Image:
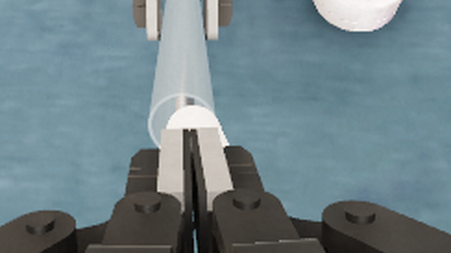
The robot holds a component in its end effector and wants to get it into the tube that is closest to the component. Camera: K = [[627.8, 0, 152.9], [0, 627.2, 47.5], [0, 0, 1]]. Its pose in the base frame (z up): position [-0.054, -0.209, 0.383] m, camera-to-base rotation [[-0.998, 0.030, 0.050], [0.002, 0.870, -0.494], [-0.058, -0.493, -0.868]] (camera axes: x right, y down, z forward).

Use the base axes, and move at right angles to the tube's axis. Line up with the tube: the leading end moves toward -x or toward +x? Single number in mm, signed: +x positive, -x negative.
3
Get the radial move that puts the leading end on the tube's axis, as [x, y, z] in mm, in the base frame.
[3.3, 2.2, -2.1]
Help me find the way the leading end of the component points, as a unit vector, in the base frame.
[0.00, -0.72, -0.69]
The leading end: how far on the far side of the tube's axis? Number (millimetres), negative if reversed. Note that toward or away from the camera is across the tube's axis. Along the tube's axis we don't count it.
-3
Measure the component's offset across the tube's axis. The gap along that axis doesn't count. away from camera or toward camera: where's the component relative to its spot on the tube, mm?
toward camera, 3 mm
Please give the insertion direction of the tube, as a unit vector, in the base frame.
[0.00, -0.70, -0.72]
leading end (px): (193, 129)
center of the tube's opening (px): (182, 125)
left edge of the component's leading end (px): (166, 129)
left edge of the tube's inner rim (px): (151, 126)
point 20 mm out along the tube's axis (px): (182, 152)
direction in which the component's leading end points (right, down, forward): [0.04, -0.28, 0.96]
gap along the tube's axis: 11 mm
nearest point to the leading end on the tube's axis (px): (182, 139)
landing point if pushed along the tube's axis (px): (192, 116)
